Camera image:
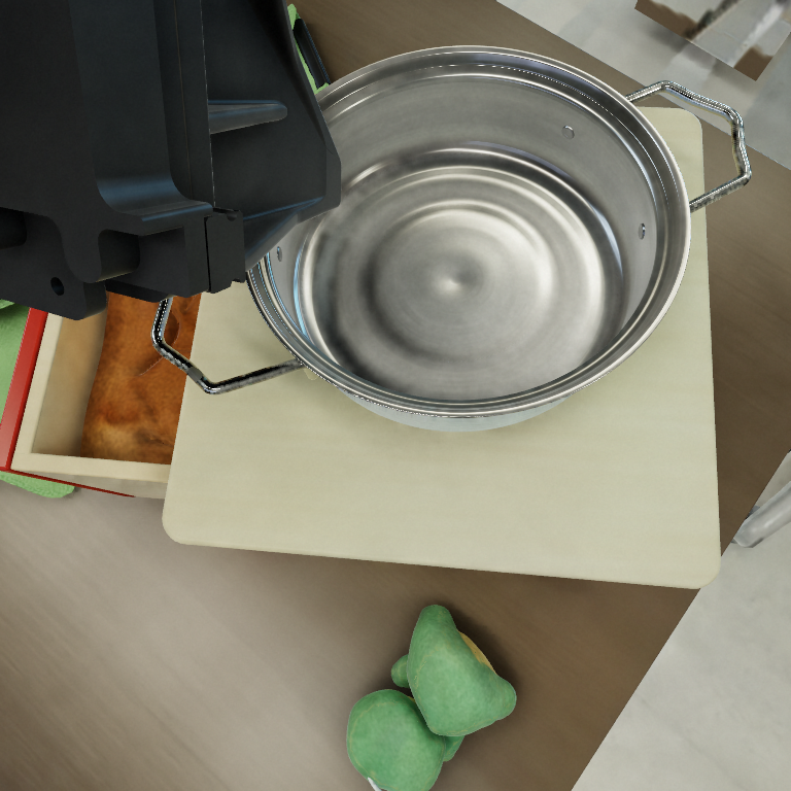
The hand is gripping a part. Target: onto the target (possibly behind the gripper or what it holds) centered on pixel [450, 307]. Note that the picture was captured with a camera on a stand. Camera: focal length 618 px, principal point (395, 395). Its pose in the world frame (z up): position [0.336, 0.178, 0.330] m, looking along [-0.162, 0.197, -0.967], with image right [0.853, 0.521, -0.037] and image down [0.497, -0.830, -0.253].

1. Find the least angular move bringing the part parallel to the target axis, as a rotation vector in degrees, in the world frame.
[5, 6, 0]
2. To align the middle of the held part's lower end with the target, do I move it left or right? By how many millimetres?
left, 1 mm
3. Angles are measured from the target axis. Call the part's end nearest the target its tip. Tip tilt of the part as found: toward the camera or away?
As found, the tip is tilted 6.4° toward the camera.
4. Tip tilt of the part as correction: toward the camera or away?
As correction, the tip should be tilted 6.4° away from the camera.
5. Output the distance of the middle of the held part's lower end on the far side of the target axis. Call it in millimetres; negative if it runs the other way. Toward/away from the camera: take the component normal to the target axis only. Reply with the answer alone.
1
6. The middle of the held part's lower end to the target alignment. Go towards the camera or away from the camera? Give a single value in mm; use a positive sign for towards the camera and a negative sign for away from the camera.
1
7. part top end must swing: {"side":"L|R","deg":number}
{"side":"R","deg":3.3}
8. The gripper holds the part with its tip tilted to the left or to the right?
The tip is tilted to the right.
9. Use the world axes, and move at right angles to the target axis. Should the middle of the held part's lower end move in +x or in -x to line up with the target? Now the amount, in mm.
0 mm
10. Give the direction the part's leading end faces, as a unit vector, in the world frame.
[0.10, -0.08, -0.99]
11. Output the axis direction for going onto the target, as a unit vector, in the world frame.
[0.00, 0.00, -1.00]
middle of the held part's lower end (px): (456, 280)
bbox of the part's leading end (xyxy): [301, 155, 618, 430]
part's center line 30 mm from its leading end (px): (458, 207)
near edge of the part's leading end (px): (435, 429)
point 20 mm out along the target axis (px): (454, 278)
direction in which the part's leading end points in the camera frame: [0.08, 0.36, 0.93]
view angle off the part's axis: 31.9°
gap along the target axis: 18 mm
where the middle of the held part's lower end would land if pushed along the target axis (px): (452, 306)
